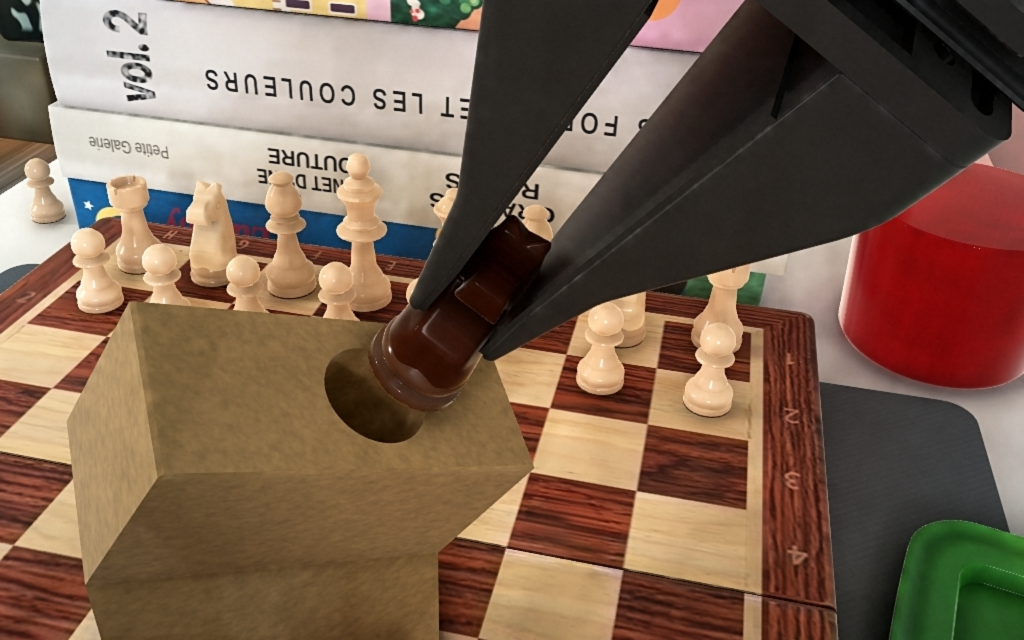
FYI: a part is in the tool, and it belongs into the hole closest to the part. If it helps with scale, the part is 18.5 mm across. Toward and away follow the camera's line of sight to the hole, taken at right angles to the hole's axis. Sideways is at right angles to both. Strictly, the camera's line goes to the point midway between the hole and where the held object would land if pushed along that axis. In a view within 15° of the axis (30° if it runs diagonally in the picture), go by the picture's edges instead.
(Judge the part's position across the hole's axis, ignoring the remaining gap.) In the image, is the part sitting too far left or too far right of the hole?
Right
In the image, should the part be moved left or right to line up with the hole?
Left
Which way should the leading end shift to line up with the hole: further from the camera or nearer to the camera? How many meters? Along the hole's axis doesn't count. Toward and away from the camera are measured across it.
0.0084 m nearer
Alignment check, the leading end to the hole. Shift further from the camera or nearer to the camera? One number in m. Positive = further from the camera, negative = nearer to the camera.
-0.0084
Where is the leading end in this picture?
(413, 369)
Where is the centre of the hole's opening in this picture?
(376, 394)
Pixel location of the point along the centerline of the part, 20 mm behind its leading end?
(470, 304)
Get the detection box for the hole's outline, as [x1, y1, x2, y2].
[324, 348, 424, 443]
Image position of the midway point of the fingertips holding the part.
(459, 309)
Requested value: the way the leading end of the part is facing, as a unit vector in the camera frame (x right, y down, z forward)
[-0.55, 0.58, 0.60]
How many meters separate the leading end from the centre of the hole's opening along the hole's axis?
0.0025 m
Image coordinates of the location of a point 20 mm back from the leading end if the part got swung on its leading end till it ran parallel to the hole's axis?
(470, 304)
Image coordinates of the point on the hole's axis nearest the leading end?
(382, 386)
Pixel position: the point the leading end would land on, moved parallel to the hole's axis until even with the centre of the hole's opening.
(406, 377)
